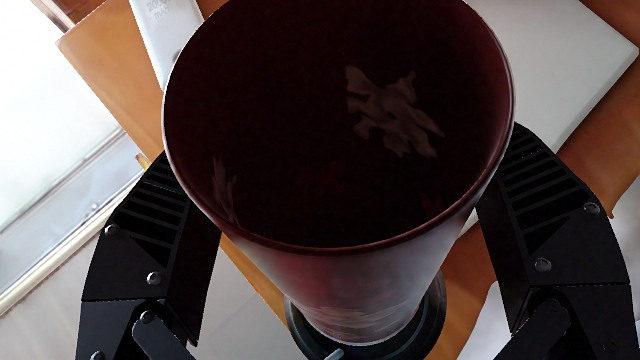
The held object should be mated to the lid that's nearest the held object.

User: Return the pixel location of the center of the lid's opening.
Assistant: (361, 294)
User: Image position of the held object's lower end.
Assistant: (358, 283)
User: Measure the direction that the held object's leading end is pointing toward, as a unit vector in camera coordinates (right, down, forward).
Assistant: [0.10, 0.45, 0.89]
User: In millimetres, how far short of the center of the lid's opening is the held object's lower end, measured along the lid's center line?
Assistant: Unclear when looking along the axis: probably 0 to 24 mm. A side view would settle it.
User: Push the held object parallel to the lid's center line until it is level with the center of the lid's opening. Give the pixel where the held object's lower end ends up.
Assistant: (360, 286)
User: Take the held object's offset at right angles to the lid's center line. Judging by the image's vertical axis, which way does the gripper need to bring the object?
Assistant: Down
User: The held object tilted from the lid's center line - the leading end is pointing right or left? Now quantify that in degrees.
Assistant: left, 4°
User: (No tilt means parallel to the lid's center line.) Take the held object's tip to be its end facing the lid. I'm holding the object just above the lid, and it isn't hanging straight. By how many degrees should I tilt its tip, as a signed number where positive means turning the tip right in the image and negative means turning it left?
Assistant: 4°
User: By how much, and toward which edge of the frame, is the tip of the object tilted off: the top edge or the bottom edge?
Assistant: 7° toward the bottom edge
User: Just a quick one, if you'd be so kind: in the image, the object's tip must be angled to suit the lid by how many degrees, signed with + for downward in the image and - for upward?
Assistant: -7°
